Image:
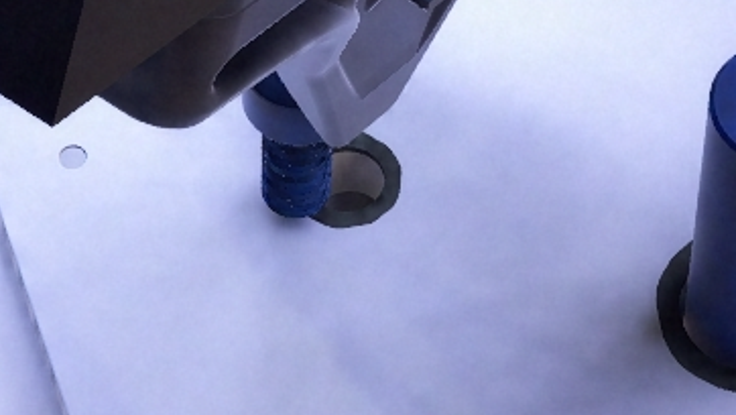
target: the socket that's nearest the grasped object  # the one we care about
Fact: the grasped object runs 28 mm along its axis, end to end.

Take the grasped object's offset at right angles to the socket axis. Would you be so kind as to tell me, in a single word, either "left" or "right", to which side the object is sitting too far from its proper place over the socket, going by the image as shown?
left

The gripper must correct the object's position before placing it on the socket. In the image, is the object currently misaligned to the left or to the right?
To the left

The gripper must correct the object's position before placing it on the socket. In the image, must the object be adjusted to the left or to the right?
To the right

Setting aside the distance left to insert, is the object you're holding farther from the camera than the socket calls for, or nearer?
Nearer

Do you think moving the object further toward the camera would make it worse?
Yes

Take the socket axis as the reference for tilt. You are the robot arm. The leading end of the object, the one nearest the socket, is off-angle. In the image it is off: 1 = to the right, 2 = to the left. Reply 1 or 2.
2

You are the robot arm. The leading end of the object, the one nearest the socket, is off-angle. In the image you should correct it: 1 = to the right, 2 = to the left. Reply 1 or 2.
1
